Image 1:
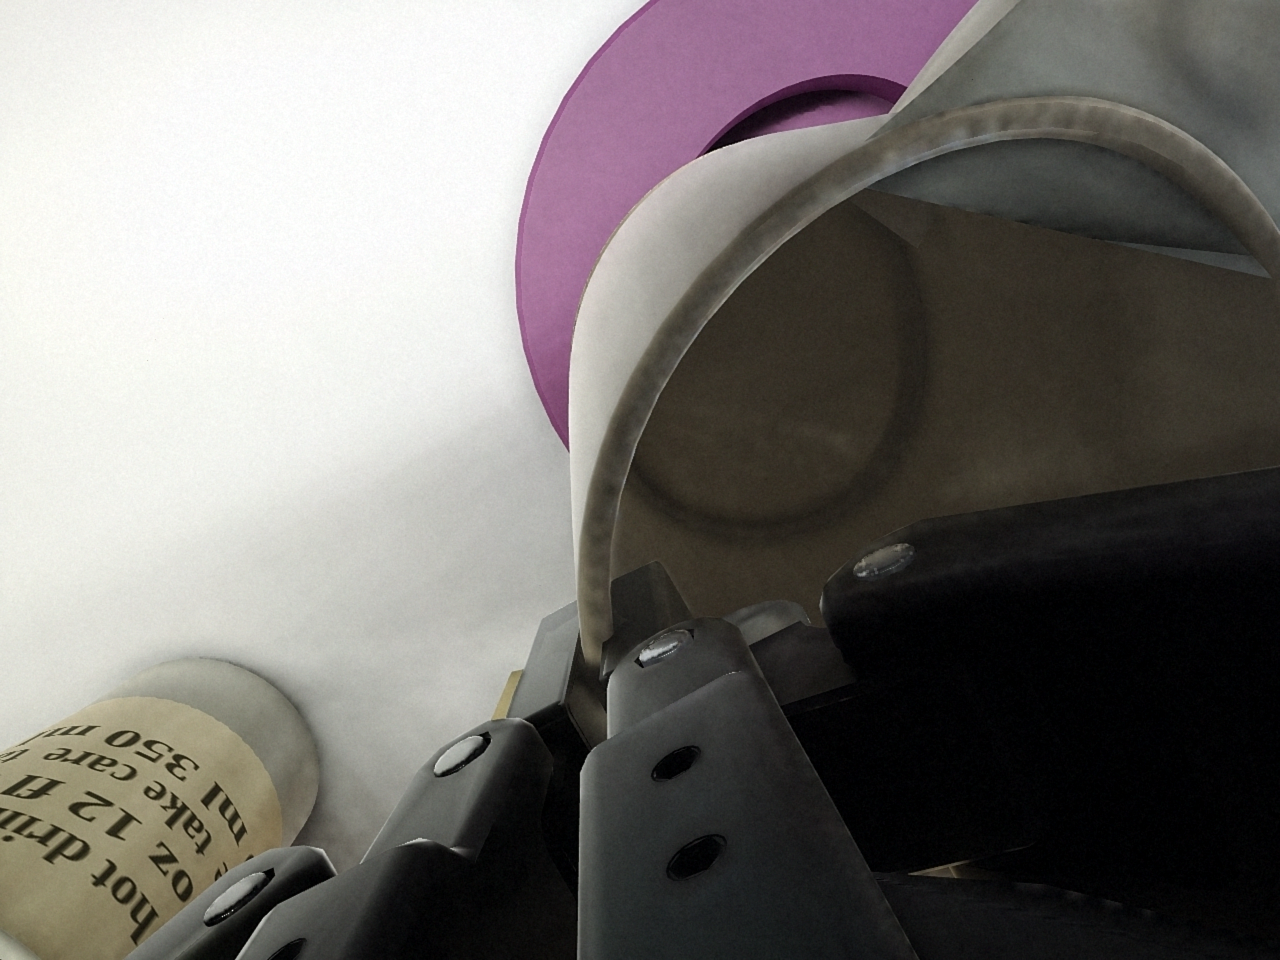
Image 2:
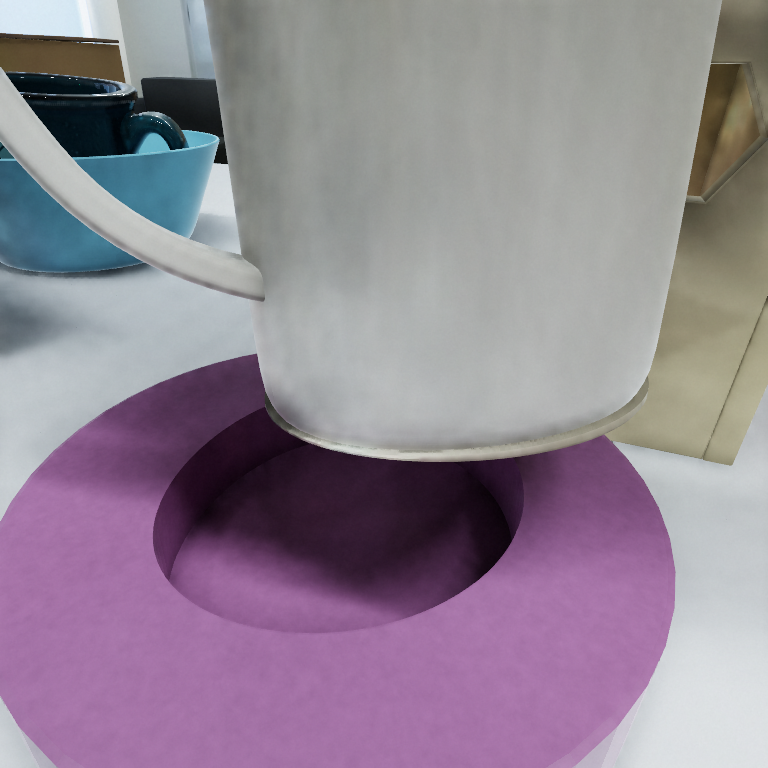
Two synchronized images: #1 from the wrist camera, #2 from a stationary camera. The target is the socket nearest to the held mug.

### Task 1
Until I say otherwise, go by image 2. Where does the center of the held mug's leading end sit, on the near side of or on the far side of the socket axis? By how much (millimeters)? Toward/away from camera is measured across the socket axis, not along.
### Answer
2.8 mm to the far side
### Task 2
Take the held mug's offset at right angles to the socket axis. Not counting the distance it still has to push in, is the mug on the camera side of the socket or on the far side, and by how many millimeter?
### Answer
On the far side, 2.8 mm.
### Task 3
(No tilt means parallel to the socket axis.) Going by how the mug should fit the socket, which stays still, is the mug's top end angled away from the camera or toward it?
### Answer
The top end is angled 10 degrees away from the camera.
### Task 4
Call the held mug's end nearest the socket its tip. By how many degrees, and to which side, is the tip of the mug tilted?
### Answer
3° to the right
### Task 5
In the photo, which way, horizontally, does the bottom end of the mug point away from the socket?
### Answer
Right
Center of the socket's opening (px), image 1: (835, 282)
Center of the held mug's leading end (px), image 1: (763, 357)
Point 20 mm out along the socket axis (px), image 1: (852, 283)
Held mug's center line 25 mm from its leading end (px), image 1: (795, 386)
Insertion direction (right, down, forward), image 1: [0.03, -0.21, 0.98]
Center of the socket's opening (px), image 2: (341, 475)
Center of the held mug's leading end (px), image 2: (447, 376)
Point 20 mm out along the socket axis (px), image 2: (340, 403)
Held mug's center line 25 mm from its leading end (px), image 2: (449, 258)
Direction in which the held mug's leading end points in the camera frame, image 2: [0.02, 0.94, 0.33]
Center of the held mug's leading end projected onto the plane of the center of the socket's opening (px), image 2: (438, 472)
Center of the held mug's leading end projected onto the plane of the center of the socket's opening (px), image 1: (753, 347)
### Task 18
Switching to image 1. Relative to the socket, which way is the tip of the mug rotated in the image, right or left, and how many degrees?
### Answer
Left, 8 degrees
